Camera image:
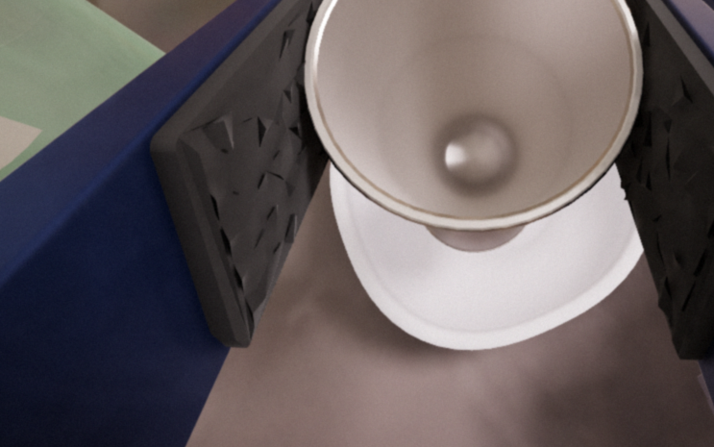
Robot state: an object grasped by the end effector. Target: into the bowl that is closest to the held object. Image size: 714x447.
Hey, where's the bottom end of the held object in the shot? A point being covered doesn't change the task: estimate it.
(475, 189)
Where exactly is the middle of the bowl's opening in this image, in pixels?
(484, 176)
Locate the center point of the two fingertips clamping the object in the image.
(476, 40)
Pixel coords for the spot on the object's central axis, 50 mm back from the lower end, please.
(477, 145)
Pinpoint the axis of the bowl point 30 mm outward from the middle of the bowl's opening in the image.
(471, 151)
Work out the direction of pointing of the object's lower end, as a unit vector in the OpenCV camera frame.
[-0.01, 0.26, 0.97]
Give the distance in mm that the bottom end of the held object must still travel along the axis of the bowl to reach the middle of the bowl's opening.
Can't tell exactly when looking along the axis: about 10 to 29 mm. A look from the side would settle it.
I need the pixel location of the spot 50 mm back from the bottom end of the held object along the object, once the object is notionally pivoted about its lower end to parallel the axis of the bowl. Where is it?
(440, 139)
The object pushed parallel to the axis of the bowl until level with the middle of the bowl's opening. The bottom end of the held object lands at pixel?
(484, 202)
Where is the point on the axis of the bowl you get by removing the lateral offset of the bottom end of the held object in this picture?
(475, 160)
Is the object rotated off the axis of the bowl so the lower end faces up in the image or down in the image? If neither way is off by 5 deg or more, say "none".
none
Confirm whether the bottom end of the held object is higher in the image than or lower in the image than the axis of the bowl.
lower
